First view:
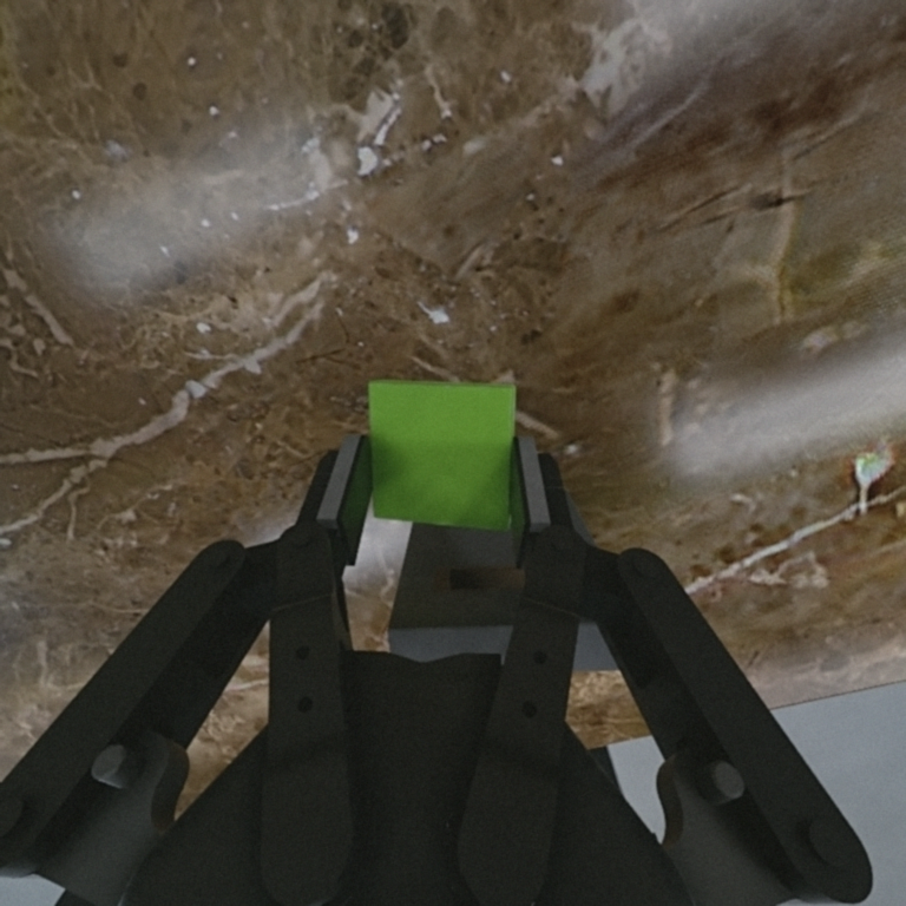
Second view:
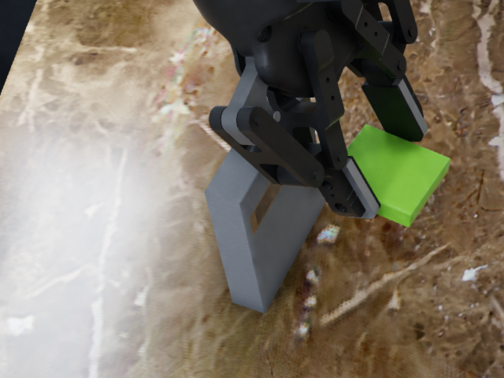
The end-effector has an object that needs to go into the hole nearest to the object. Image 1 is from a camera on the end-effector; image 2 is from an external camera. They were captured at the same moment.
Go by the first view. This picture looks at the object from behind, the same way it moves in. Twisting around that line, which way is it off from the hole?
Clockwise.
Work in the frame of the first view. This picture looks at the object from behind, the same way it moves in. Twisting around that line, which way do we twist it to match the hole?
Counterclockwise.
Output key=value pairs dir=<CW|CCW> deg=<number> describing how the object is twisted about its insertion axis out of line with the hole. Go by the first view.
dir=CW deg=10
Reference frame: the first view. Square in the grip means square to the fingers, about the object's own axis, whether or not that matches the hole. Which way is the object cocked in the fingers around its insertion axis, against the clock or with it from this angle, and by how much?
With the clock, 11°
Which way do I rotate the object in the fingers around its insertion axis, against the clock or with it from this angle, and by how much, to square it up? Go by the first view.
Against the clock, 11°
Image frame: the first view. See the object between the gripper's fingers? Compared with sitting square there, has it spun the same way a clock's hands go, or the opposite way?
It has spun the same way as a clock's hands, by 11°.
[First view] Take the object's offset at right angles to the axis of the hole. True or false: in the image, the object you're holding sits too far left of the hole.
True
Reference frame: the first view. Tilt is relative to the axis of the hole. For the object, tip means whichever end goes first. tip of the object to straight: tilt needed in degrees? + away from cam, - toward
+6°
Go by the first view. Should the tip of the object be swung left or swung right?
It should be swung right.
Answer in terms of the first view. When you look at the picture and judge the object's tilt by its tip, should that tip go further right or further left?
The tip should go further right.
